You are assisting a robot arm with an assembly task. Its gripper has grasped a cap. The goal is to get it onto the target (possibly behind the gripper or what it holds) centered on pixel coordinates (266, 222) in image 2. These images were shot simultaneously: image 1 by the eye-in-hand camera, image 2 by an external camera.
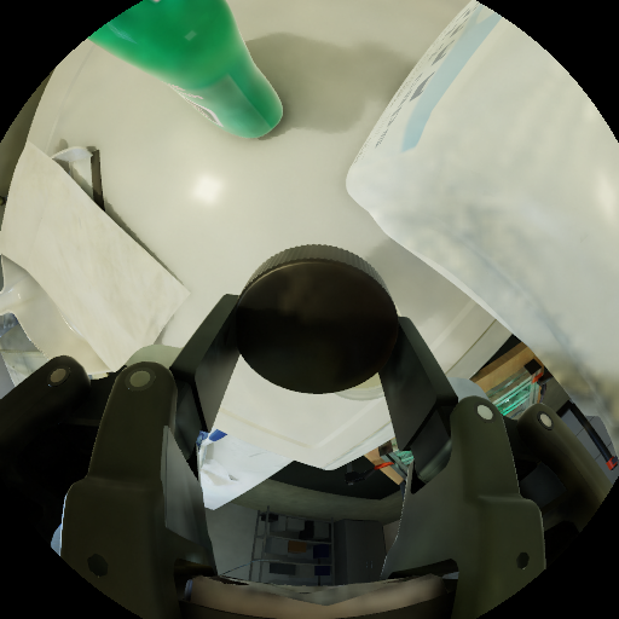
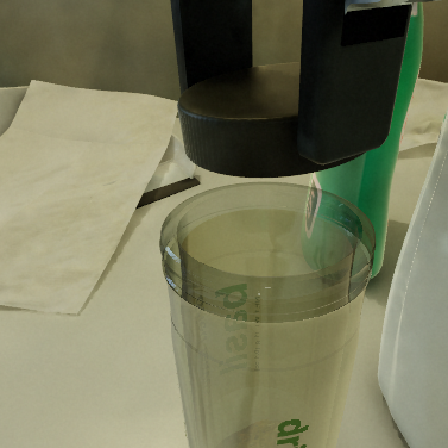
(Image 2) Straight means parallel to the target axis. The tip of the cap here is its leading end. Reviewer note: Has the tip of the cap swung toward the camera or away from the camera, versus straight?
The tip has swung 3° away from the camera.
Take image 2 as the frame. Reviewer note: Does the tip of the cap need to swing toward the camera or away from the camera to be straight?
The tip needs to swing 3° toward the camera.
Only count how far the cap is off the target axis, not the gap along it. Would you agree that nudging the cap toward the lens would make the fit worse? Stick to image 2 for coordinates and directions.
No
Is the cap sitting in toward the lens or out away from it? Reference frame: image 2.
out
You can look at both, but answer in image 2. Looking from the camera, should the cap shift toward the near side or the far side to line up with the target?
Near side
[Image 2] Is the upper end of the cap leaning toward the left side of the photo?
Yes
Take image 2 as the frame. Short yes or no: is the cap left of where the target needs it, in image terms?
No
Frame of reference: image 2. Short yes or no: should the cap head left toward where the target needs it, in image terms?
Yes
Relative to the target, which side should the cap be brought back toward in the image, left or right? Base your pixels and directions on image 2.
Left
